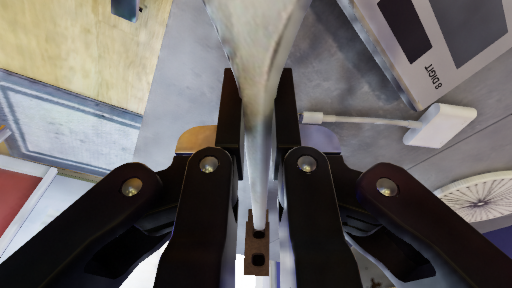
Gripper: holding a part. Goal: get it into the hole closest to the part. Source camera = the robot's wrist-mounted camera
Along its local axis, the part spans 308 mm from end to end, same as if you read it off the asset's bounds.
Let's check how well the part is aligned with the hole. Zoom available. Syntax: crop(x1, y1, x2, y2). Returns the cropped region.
crop(210, 170, 310, 270)
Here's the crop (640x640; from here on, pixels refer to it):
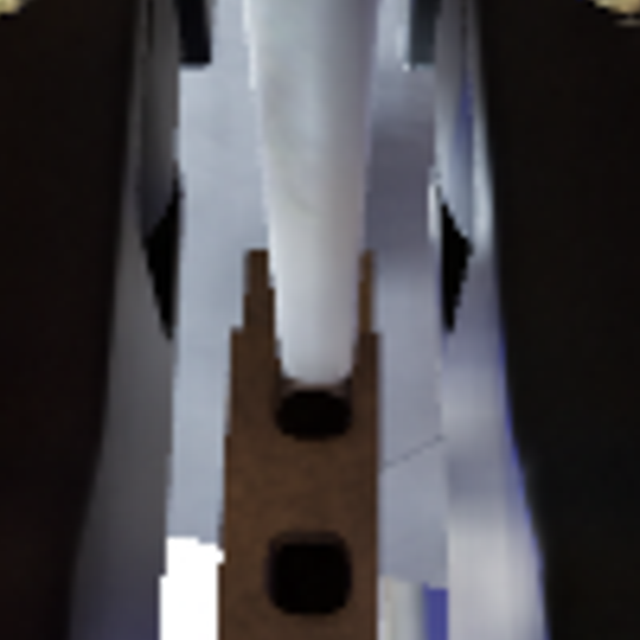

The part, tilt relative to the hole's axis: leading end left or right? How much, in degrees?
0°

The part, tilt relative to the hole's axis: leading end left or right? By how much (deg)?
0°

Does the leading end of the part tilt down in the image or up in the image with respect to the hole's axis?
down

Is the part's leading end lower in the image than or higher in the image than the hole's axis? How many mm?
higher, 5.3 mm
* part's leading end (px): (317, 353)
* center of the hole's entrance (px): (312, 400)
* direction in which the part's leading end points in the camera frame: [0.02, 0.56, 0.83]

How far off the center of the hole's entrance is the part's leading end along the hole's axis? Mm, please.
Hard to tell when looking along the axis: probably 6 to 32 mm. A side view would settle it.
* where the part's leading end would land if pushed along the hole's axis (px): (317, 364)
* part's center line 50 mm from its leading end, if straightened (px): (315, 283)
